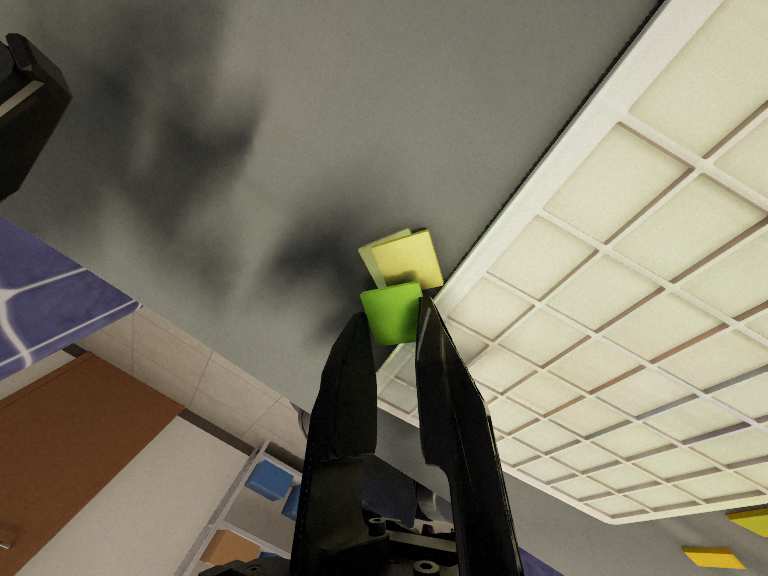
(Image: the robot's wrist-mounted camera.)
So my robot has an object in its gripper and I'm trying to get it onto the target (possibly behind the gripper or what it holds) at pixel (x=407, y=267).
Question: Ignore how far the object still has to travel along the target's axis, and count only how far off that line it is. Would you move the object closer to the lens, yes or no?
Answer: Yes
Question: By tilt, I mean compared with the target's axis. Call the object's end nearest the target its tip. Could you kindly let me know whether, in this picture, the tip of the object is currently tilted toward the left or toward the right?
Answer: The tip is tilted toward the right.
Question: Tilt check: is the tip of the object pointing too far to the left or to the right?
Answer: right
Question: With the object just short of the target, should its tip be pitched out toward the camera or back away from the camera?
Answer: Out toward the camera
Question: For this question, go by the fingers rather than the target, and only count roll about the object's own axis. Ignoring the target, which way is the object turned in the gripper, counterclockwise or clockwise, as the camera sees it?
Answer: It's turned clockwise in the gripper.
